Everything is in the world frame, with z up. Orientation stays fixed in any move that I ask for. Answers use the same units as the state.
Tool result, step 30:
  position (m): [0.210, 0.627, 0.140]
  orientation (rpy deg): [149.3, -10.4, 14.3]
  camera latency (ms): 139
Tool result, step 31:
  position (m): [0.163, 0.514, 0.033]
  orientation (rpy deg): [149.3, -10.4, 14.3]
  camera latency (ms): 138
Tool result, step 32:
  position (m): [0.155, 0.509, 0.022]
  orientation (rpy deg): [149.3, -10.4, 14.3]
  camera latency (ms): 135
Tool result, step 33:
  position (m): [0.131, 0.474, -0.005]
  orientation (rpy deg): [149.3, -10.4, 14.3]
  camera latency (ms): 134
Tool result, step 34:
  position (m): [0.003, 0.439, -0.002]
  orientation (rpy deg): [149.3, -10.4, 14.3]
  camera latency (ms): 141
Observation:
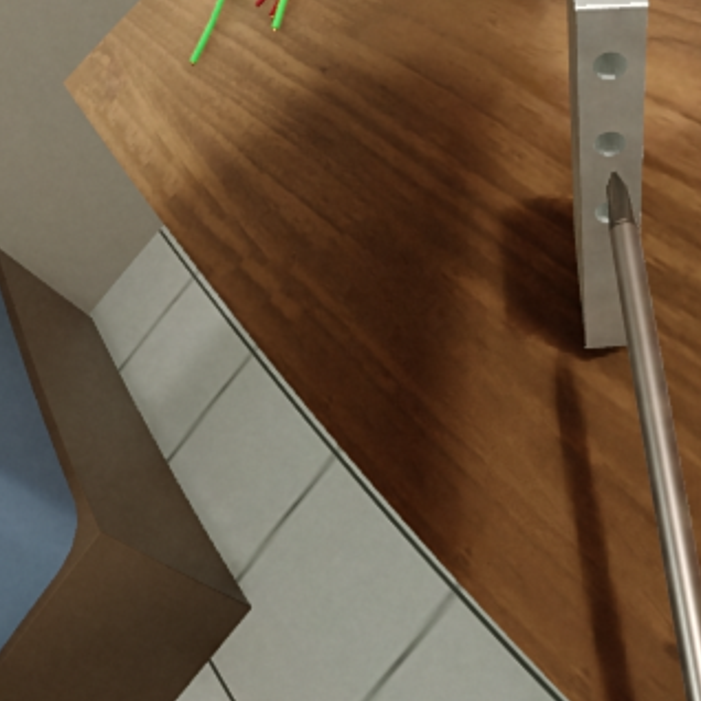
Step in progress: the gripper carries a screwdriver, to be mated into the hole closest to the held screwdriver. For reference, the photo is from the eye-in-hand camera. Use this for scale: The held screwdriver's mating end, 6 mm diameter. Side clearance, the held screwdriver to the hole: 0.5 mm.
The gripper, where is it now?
[0.003, 0.439, -0.002]
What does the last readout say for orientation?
[149.3, -10.4, 14.3]
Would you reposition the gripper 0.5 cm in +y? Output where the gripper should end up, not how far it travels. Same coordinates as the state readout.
[0.003, 0.444, -0.002]
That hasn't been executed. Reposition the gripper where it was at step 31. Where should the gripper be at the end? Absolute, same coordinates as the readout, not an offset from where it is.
[0.163, 0.514, 0.033]
